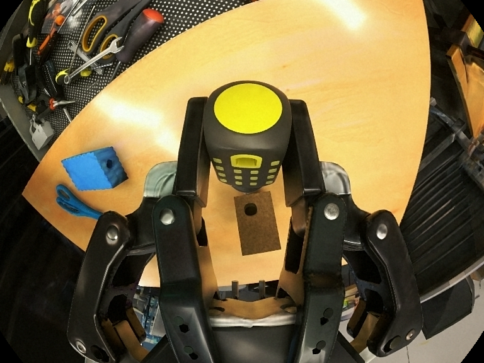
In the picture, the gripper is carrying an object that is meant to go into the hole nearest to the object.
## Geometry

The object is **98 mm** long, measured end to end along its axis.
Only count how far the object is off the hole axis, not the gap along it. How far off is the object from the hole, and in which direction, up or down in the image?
6.7 mm up
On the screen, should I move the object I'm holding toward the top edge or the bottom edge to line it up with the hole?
bottom
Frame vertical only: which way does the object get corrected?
Toward the bottom
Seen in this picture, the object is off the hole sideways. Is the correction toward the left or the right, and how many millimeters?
Toward the right, 2.2 mm
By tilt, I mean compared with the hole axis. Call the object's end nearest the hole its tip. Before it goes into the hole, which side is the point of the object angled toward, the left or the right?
It's angled toward the left.
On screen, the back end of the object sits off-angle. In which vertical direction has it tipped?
Down
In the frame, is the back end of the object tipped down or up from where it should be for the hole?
down
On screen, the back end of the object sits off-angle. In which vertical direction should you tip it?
Up
